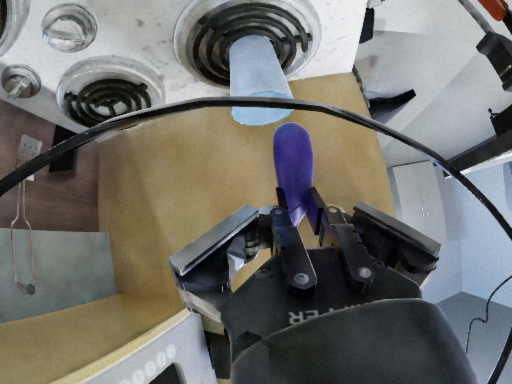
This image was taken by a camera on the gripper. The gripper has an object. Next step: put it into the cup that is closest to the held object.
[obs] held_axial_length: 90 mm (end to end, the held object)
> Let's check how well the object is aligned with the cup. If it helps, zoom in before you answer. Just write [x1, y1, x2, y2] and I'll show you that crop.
[170, 70, 390, 290]
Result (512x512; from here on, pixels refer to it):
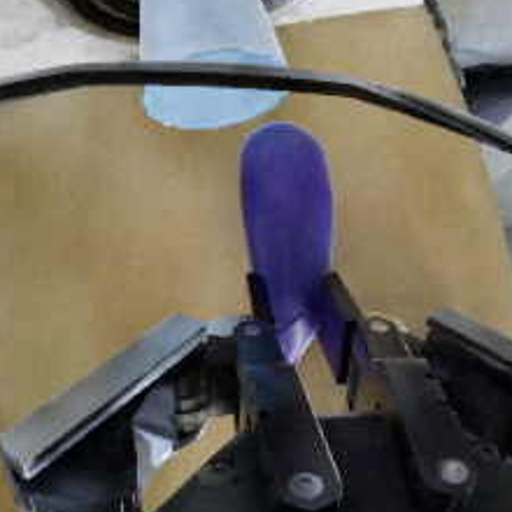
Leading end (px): x=277, y=123
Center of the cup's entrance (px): x=217, y=94
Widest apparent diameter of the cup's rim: 146 px
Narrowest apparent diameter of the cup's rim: 73 px
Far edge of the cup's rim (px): x=227, y=125
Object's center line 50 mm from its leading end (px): x=290, y=267
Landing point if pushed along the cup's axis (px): x=274, y=110

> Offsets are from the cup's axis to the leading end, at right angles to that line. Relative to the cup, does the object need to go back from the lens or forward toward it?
Forward toward the lens, 18.7 mm.

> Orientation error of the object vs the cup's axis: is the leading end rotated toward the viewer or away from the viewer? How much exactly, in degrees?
Toward, 10 deg

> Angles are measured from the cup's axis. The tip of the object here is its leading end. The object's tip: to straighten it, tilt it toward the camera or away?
Away, by 10°.

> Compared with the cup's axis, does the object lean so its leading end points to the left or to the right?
Right
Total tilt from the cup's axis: 12 deg
